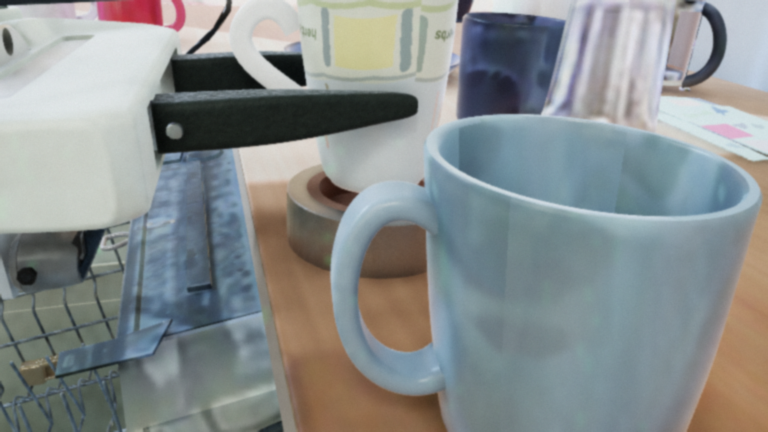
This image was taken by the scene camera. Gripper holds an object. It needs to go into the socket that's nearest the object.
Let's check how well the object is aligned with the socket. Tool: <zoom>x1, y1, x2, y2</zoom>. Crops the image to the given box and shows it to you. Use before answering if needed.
<zoom>160, 0, 520, 360</zoom>
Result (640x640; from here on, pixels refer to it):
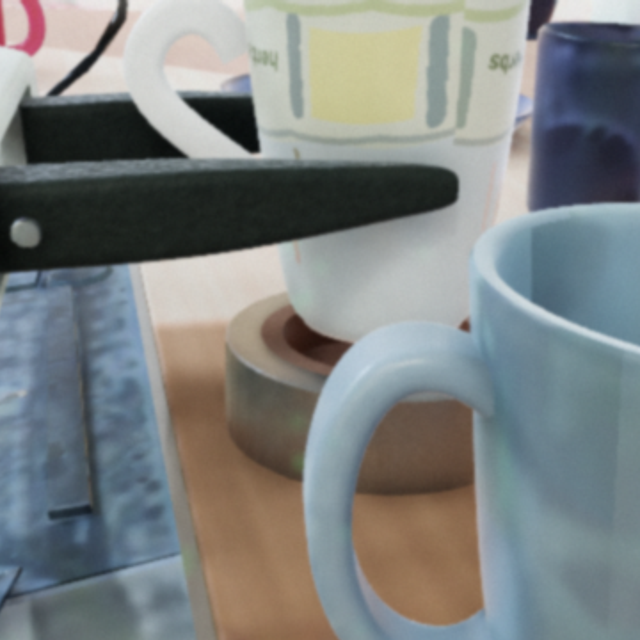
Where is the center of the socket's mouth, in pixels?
(382,334)
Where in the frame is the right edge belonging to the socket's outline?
(482,340)
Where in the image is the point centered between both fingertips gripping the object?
(418,148)
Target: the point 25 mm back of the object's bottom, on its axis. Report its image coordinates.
(384,228)
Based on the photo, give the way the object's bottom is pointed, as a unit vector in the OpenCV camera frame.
[-0.02, 0.91, 0.41]
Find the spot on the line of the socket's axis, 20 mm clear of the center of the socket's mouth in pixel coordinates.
(387,266)
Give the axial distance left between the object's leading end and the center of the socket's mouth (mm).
5.8
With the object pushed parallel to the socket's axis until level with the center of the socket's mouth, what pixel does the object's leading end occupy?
(381,333)
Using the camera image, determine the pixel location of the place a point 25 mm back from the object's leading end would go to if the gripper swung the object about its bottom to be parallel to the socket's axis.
(388,228)
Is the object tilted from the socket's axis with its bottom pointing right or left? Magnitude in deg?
3° right
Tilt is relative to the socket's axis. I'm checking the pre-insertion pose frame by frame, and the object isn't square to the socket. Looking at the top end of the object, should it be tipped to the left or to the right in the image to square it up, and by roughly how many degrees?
To the right, about 3°
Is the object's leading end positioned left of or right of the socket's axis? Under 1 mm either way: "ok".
ok
